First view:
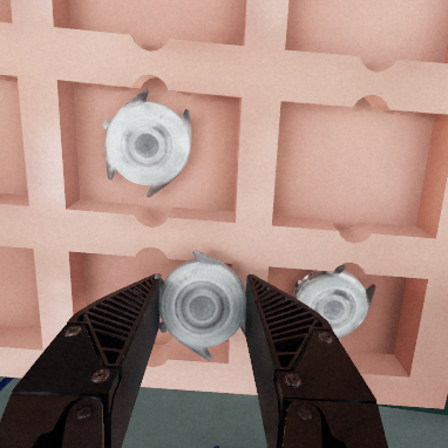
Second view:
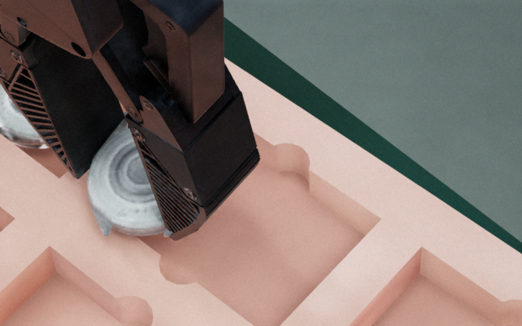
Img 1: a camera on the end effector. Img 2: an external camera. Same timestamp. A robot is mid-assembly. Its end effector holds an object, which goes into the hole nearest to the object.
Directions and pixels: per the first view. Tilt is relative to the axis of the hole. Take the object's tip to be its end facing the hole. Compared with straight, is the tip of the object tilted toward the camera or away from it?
The tip is tilted 10.2° away from the camera.

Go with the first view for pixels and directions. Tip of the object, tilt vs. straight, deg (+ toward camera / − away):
-10.2°

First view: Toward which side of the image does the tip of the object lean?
Right

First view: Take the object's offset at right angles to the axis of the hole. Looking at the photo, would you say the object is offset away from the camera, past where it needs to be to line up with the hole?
No

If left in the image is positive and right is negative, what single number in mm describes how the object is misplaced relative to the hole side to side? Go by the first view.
-24 mm

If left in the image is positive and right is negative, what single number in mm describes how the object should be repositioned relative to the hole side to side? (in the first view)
+24 mm
